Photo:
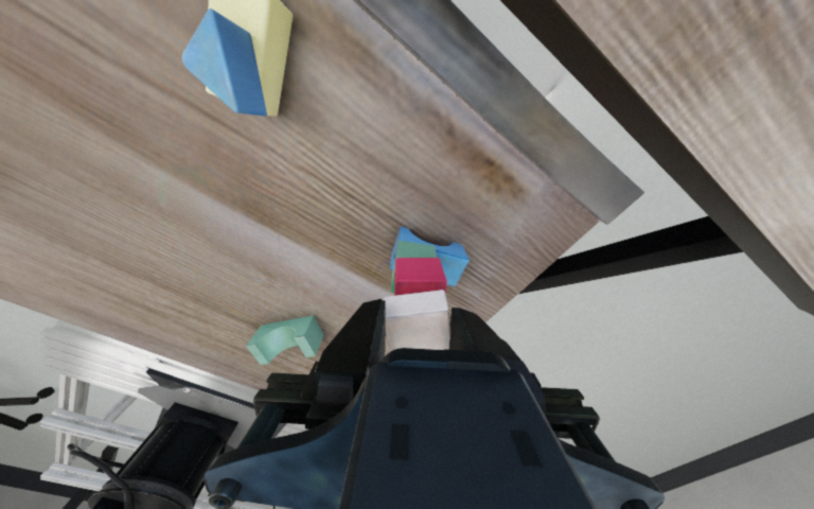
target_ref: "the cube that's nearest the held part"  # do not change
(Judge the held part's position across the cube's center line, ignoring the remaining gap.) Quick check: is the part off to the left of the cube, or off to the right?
It's off to the left.
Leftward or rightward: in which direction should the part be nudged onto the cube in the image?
Rightward
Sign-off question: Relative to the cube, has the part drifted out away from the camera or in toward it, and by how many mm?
In toward the camera, 4.6 mm
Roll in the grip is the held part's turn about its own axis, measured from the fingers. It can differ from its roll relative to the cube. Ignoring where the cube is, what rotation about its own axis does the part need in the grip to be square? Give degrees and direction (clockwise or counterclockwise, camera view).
12° clockwise
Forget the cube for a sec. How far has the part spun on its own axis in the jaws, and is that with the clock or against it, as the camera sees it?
12 degrees against the clock
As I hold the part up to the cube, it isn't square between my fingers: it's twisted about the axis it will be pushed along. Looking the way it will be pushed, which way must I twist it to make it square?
Clockwise
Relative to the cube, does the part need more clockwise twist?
Yes.
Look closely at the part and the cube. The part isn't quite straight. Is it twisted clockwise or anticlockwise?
anticlockwise
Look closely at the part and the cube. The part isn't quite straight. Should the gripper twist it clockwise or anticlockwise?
clockwise
